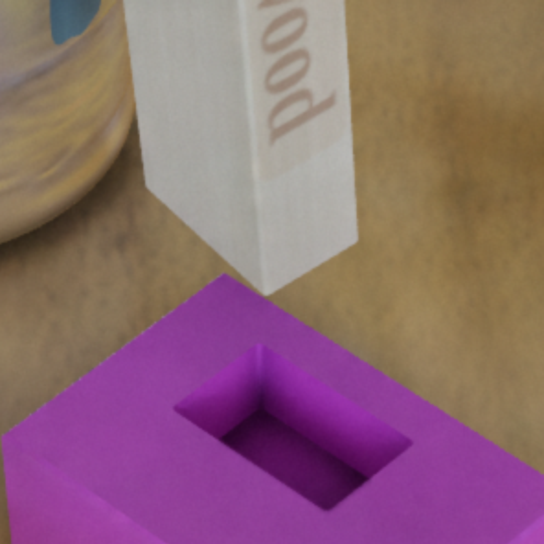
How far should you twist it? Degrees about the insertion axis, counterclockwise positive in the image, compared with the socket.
+10
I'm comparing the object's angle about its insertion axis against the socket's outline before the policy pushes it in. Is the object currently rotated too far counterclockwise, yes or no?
No.
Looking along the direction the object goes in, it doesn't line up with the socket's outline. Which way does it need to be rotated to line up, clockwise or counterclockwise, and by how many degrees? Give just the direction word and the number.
counterclockwise 10
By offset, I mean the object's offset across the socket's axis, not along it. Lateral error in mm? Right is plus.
-4.7 mm
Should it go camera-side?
Yes.
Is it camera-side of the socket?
No.
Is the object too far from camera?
Yes
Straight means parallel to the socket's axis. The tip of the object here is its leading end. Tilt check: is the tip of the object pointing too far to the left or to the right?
right
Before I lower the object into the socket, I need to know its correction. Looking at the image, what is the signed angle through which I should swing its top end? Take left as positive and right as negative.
-3°
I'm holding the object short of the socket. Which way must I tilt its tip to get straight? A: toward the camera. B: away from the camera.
A
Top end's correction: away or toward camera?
away
